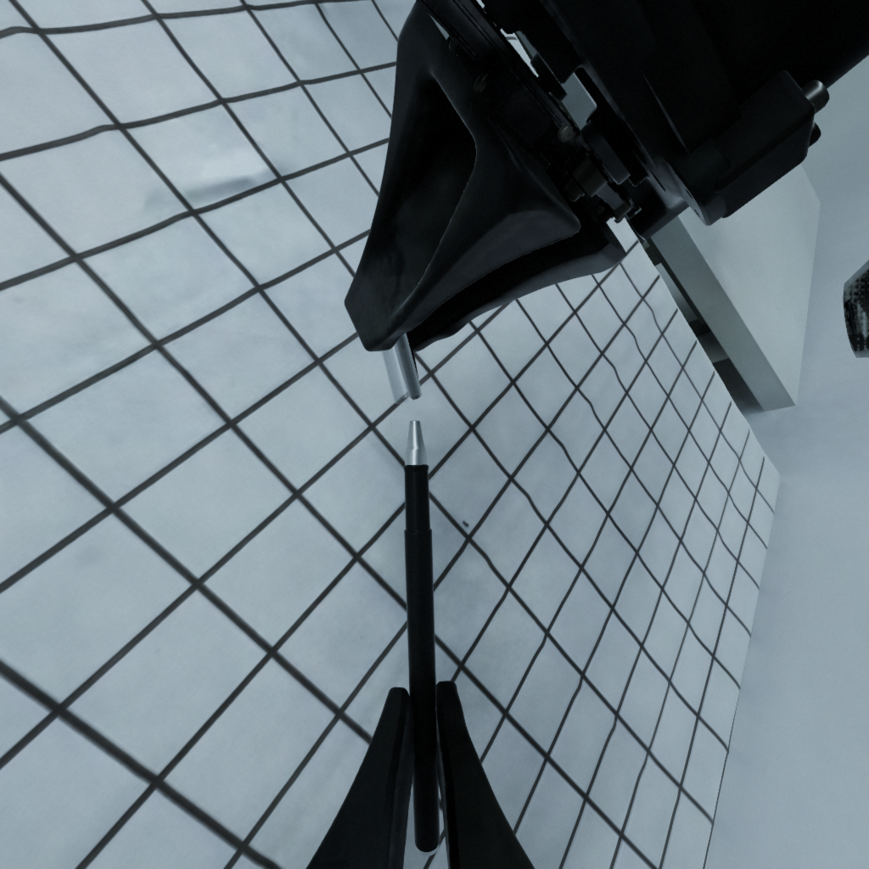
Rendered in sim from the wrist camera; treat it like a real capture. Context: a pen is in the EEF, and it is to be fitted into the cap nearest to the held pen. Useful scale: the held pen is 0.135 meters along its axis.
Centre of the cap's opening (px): [408, 399]
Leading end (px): [414, 420]
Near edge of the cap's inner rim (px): [408, 397]
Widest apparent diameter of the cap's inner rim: 26 px
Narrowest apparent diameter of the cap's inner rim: 4 px
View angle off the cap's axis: 80°
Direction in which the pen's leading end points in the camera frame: [-0.03, -1.00, 0.09]
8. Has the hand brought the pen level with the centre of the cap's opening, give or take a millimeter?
No
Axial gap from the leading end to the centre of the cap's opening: 7.3 mm
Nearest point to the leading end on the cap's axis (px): [414, 420]
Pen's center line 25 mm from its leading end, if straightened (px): [433, 491]
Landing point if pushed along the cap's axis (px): [409, 400]
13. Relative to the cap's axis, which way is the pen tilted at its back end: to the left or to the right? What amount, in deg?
13° left
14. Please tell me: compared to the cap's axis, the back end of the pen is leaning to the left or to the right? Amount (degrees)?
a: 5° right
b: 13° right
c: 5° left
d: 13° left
d
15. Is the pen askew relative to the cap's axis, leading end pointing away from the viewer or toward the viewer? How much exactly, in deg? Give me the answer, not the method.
1° away
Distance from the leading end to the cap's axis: 2.4 mm
